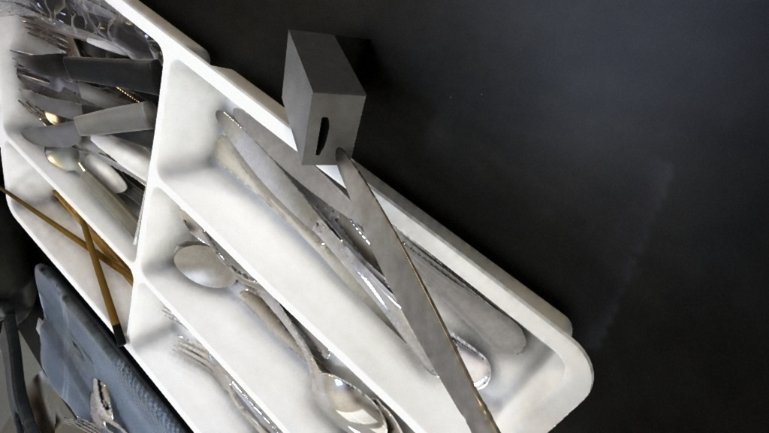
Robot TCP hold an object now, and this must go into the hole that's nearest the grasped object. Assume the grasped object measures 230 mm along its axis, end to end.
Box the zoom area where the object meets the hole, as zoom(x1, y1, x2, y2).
zoom(240, 90, 460, 310)
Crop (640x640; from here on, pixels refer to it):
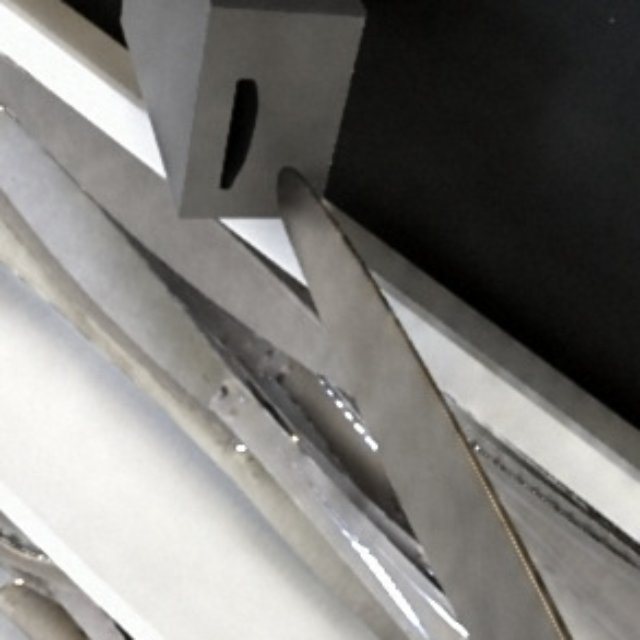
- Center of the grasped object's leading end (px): (279, 177)
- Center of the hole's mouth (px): (240, 136)
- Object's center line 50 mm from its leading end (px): (408, 413)
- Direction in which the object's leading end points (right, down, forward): [-0.37, -0.65, 0.66]
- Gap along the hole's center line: 2 mm
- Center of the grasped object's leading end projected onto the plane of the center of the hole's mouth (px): (275, 167)
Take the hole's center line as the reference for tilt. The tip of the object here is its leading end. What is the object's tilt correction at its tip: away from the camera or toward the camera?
The tip needs 2° toward the camera.
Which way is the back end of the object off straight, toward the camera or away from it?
Toward the camera, by 2°.
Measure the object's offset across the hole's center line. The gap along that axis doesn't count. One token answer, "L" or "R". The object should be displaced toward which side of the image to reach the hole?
L
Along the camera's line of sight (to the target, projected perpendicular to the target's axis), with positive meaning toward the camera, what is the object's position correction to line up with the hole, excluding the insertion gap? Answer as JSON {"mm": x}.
{"mm": 7}
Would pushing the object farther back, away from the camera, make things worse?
Yes
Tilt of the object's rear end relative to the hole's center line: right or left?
Right
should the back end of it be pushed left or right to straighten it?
left
